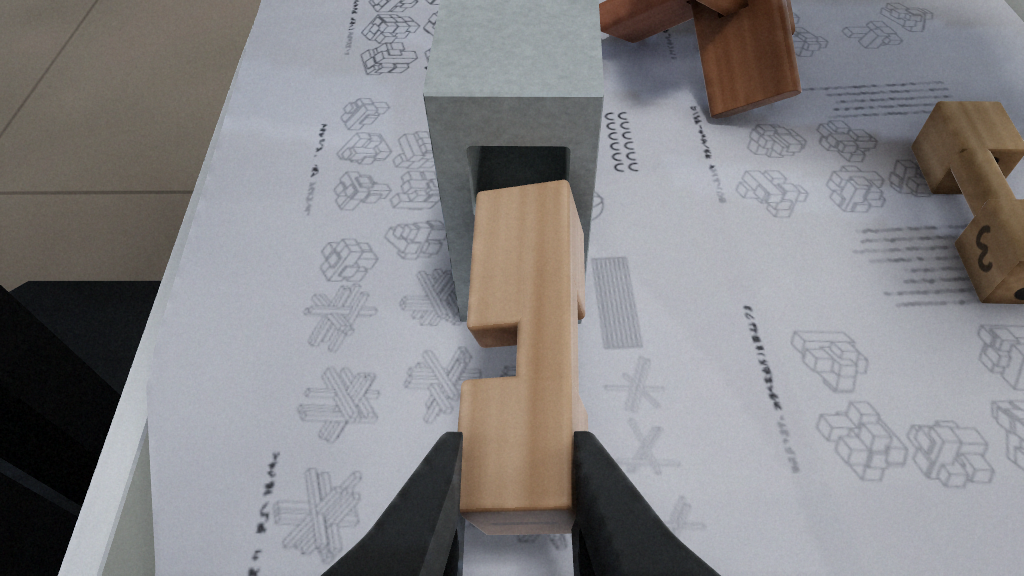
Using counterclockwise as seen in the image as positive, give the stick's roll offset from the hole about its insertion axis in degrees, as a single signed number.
12.8
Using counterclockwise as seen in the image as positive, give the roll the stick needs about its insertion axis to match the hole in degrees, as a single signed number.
-12.8
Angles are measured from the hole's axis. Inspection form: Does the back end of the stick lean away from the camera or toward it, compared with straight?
The back end leans 5.1° away from the camera.
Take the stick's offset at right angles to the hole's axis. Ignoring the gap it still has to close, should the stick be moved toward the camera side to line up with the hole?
Yes
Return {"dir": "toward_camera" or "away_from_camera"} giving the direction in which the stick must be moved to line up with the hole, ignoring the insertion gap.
{"dir": "toward_camera"}
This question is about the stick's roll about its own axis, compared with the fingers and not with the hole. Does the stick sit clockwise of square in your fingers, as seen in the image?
No
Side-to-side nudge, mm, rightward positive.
-3 mm
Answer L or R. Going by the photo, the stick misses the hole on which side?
R
